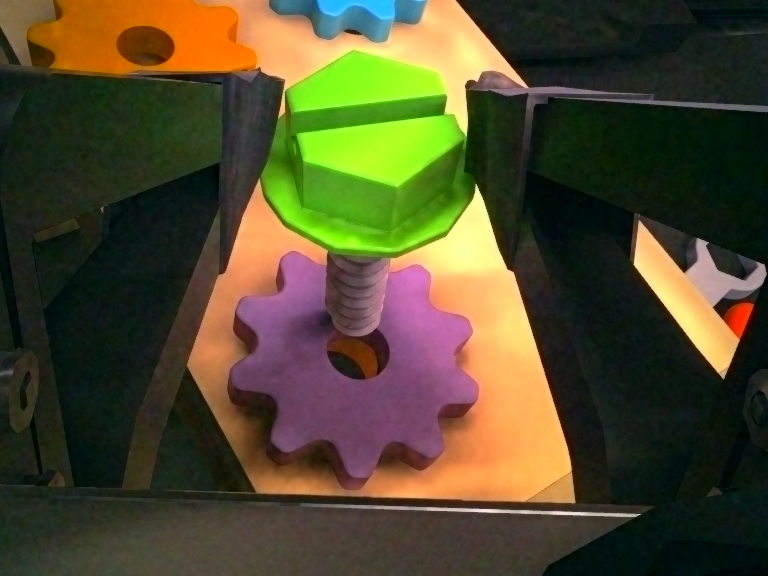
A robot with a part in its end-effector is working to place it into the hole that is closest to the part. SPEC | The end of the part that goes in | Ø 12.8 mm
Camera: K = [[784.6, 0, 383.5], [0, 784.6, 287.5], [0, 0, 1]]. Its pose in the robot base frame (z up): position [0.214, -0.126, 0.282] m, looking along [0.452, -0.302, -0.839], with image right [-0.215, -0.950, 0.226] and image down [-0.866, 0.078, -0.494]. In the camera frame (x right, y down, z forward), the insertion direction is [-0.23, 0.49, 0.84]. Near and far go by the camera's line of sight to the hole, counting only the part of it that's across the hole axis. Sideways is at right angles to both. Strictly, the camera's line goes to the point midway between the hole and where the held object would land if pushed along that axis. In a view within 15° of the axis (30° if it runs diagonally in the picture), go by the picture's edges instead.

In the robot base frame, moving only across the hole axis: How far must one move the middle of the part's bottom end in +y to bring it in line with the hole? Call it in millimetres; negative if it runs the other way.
0

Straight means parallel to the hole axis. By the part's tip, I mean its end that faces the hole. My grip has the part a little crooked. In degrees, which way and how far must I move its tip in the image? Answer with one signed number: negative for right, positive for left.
8°

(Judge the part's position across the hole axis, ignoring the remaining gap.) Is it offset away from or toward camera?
Away

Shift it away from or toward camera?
Toward

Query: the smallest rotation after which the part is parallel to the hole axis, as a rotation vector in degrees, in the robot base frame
[8, -3, 0]

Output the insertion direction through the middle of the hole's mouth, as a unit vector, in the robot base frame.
[0.00, 0.00, -1.00]

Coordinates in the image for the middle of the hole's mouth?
[358, 349]

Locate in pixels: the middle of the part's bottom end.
[355, 314]

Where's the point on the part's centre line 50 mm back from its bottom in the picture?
[373, 157]

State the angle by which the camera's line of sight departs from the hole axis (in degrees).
28 degrees

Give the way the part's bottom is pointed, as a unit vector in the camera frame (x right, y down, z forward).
[-0.09, 0.52, 0.85]

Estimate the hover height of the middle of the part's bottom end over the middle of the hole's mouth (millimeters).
2 mm

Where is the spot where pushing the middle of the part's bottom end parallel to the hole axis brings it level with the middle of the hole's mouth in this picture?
[353, 319]

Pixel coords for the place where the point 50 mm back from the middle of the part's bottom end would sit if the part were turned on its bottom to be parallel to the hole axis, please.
[417, 166]

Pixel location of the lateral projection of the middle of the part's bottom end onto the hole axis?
[360, 345]

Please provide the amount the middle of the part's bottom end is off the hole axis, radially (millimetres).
7 mm
